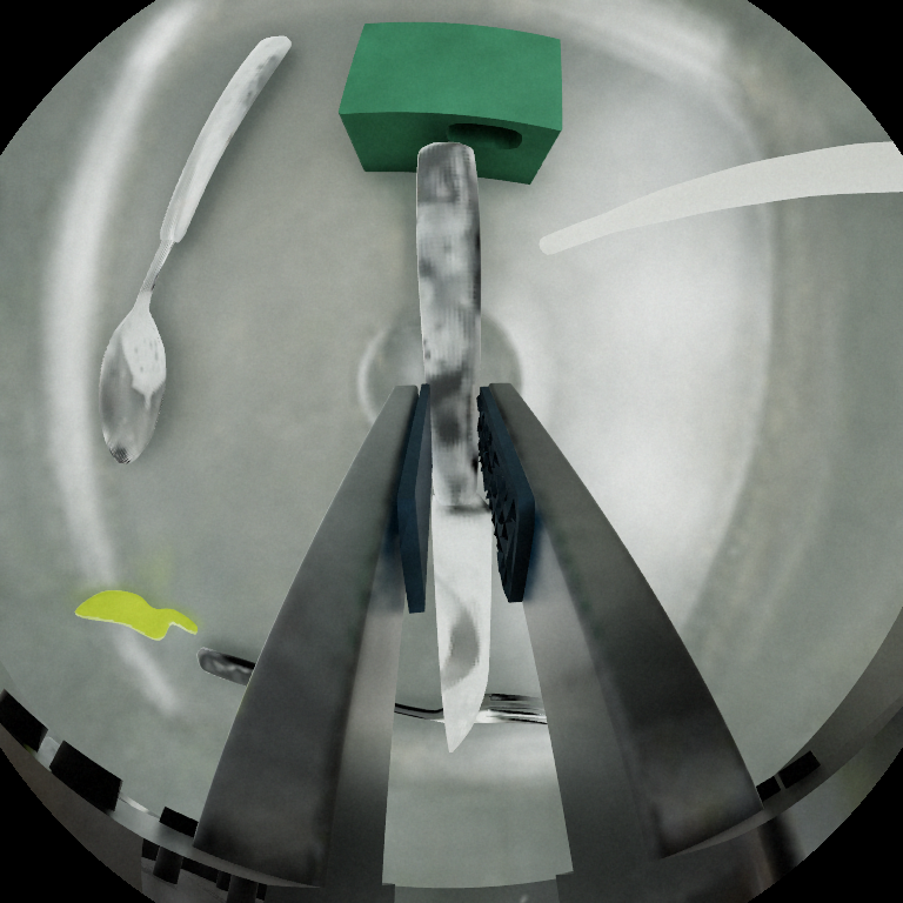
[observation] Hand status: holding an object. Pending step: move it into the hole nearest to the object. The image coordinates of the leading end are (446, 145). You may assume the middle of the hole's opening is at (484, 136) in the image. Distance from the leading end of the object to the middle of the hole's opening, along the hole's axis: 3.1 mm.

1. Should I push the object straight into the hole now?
No. Swing the object's back end 6° left and 4° away from the camera, pivoting on its leading end. Move the object 10 mm right and 3 mm toward the camera. Then guide it straight in.
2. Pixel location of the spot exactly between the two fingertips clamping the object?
(453, 421)
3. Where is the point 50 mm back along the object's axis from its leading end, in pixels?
(450, 308)
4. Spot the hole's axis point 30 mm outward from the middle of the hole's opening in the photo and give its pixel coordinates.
(475, 227)
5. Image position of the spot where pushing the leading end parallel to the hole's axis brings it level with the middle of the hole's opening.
(447, 137)
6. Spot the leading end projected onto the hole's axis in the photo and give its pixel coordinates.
(483, 145)
